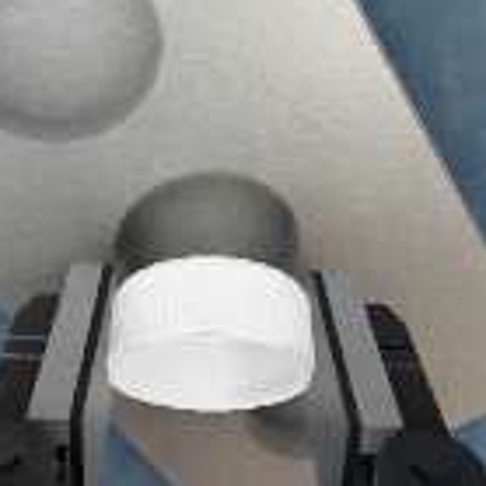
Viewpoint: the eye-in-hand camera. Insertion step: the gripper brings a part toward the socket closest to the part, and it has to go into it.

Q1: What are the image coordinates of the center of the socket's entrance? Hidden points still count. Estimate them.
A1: [207, 251]

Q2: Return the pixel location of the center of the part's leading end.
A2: [211, 296]

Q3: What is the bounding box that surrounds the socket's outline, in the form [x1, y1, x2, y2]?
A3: [112, 171, 300, 323]

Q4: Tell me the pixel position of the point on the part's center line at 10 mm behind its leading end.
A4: [210, 355]

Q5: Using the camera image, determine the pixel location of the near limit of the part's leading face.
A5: [197, 250]

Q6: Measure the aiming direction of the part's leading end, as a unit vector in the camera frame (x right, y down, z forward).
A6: [0.01, -0.80, 0.60]

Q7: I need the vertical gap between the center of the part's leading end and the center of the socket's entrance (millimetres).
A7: 12.2 mm

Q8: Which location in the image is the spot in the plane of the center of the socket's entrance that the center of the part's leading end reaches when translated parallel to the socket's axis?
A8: [204, 251]

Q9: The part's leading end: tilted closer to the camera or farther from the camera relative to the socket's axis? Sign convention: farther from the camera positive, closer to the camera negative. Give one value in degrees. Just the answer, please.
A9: -24

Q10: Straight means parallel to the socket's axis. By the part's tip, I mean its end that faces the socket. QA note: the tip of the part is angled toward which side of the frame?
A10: Right

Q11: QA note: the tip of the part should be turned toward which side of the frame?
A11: Left
